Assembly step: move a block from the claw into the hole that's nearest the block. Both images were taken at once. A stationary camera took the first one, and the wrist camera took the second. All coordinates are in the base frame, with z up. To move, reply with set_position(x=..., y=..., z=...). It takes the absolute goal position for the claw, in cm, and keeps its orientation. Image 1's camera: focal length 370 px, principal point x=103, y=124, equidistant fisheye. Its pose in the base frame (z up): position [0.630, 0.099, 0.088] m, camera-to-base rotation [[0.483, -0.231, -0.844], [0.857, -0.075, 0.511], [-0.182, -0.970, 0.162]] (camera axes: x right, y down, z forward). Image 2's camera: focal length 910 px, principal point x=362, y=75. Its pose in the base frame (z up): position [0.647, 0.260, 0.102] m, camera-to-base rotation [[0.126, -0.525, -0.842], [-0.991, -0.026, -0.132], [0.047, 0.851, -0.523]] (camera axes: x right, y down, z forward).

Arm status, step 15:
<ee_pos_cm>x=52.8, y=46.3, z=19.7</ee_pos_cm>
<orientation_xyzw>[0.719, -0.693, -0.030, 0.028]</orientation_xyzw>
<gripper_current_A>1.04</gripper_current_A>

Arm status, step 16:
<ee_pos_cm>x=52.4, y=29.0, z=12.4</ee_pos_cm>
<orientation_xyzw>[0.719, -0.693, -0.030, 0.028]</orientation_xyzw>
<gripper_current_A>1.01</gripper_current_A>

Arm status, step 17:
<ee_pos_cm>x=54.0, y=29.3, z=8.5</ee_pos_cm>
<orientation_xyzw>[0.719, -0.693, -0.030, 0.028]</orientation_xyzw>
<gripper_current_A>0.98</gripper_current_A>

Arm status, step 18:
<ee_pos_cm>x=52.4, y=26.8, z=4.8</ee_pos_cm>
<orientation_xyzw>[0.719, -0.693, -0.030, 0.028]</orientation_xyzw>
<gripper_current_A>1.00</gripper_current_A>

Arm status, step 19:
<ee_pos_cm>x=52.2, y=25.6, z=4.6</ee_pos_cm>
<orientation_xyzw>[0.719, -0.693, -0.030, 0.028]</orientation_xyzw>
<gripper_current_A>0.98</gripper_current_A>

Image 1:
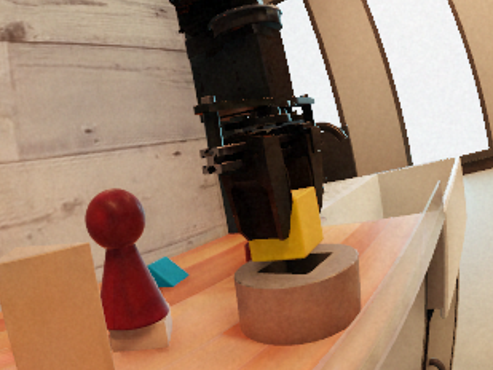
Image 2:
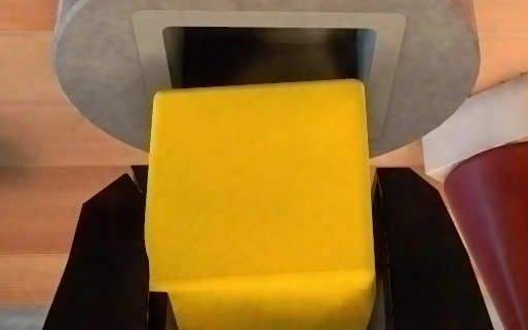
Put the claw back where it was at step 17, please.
set_position(x=54.0, y=29.3, z=8.5)
